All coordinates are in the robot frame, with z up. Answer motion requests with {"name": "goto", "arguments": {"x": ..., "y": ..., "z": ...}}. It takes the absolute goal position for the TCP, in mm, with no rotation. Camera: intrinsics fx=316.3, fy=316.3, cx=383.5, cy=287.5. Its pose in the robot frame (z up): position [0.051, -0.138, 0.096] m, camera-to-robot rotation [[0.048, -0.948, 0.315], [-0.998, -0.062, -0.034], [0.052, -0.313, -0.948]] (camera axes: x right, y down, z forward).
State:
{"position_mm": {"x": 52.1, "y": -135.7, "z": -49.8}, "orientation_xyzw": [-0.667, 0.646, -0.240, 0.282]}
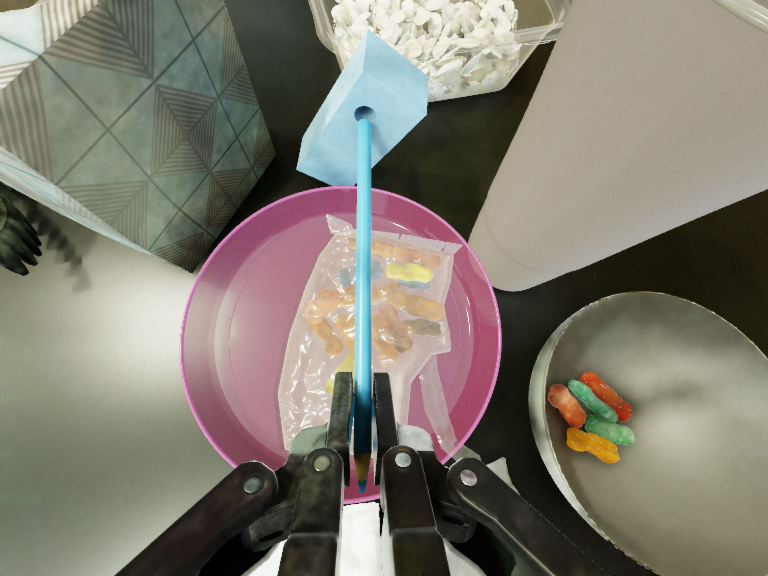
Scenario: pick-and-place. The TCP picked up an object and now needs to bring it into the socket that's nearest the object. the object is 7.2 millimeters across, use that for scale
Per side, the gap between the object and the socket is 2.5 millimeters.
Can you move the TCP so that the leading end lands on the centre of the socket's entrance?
{"name": "goto", "arguments": {"x": 55.0, "y": -135.9, "z": -47.6}}

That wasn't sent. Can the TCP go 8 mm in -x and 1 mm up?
{"name": "goto", "arguments": {"x": 44.1, "y": -135.7, "z": -48.8}}
